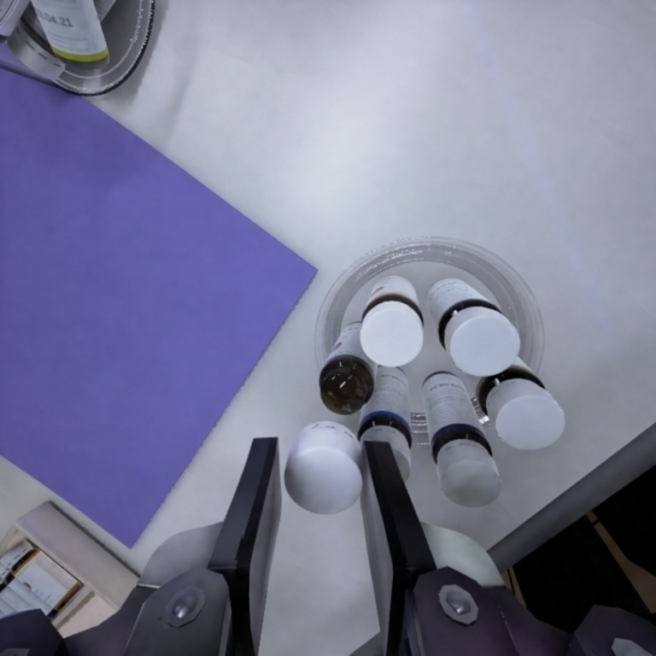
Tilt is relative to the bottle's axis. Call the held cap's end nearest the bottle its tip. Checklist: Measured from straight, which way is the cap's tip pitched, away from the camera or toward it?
The tip is pitched 5° away from the camera.
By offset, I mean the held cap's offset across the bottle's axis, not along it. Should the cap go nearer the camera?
Yes
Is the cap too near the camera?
No
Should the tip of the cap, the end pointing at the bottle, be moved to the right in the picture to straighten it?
Yes
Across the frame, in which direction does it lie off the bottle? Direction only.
right
